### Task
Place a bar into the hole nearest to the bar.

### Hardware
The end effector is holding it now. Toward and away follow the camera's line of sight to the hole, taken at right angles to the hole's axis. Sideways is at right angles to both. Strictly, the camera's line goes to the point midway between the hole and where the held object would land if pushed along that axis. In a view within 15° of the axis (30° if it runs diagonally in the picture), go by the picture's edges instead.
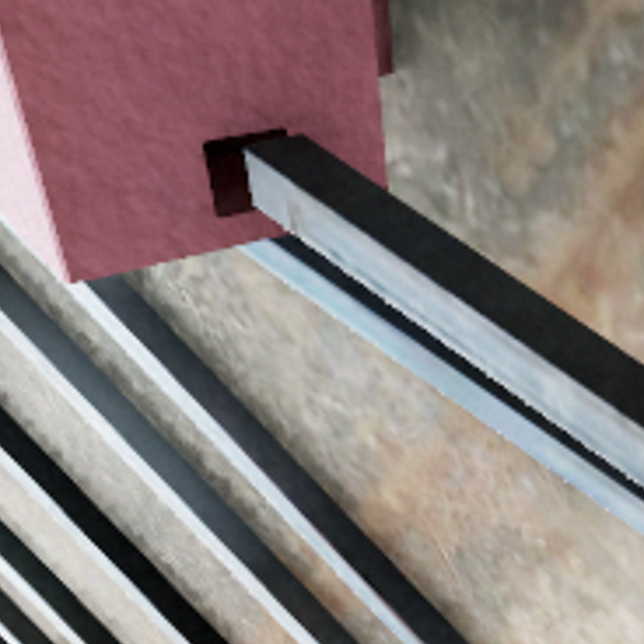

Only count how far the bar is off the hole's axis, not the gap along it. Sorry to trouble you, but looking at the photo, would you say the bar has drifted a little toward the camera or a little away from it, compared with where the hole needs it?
toward
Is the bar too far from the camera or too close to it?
Too close to the camera, by 2.6 mm.
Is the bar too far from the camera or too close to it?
Too close to the camera, by 2.6 mm.
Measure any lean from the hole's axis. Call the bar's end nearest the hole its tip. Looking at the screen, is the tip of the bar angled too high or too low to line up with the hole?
Too low
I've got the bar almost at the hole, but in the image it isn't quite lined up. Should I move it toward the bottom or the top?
bottom
